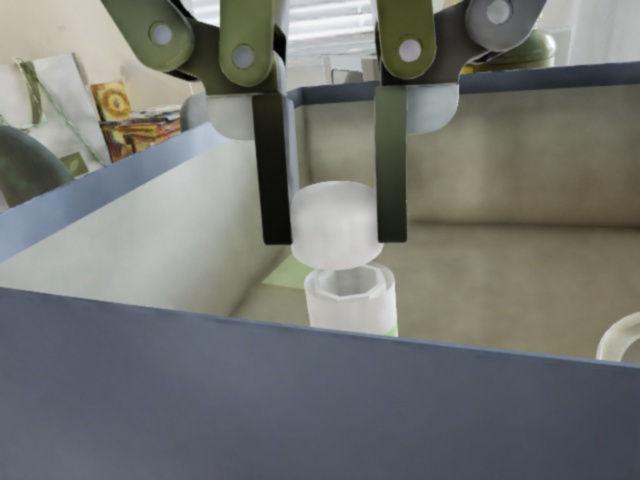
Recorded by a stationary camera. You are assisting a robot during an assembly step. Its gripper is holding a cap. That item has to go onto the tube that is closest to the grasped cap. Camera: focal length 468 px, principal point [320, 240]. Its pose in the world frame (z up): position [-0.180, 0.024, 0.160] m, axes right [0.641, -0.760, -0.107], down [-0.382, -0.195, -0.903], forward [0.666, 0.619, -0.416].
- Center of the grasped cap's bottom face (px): [337, 244]
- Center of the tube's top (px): [348, 279]
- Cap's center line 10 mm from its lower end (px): [334, 212]
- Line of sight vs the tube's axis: 60 degrees
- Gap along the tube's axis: 7.6 mm
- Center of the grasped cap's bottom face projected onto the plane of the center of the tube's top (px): [339, 269]
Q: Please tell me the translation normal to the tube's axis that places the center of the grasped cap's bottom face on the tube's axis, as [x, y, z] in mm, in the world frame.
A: [-3.3, -5.6, 0.0]
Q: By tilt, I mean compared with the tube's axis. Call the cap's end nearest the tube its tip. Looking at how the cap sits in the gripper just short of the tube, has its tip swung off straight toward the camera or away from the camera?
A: Its tip has swung 8° away from the camera.
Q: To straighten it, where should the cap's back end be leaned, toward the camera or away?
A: It should be leaned away from the camera.
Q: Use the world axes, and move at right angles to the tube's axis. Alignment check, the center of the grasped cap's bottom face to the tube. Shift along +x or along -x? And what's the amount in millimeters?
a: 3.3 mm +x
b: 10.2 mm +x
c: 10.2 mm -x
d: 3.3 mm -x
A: d
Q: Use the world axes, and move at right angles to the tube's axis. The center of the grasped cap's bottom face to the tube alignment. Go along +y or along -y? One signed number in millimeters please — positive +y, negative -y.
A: -5.6
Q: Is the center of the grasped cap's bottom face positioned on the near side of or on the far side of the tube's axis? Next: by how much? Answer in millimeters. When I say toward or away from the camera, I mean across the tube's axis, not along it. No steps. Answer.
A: 6.1 mm to the far side
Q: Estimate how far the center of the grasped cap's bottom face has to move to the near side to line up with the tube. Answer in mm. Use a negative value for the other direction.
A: 6.1
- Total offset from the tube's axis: 6.5 mm
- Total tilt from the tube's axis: 8 degrees
